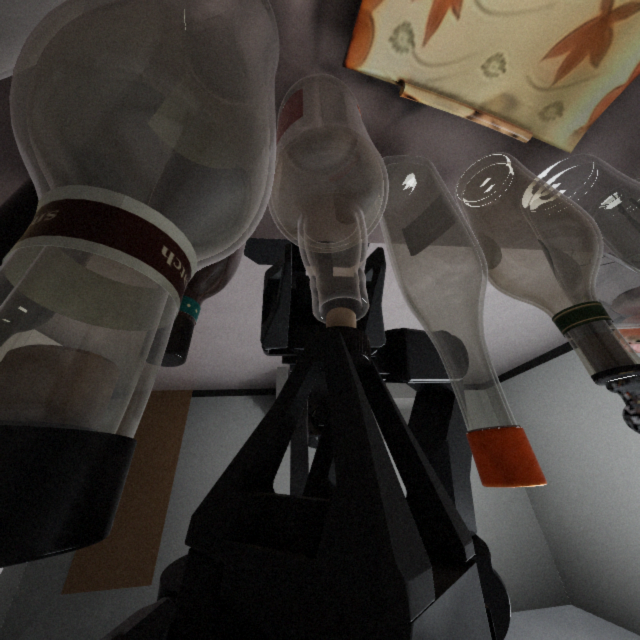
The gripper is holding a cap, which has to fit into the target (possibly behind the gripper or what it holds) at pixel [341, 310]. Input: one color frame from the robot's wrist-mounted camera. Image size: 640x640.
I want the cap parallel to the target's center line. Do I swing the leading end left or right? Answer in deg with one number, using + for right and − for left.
-6
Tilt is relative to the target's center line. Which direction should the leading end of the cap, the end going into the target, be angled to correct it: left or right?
left
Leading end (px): [341, 315]
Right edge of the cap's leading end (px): [356, 314]
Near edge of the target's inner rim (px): [339, 298]
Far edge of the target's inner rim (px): [342, 321]
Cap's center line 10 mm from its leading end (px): [340, 331]
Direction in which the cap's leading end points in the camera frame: [0.06, -0.83, 0.55]
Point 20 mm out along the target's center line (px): [344, 344]
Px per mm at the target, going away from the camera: 1.0
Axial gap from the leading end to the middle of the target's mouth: 3 mm
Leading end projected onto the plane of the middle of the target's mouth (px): [340, 310]
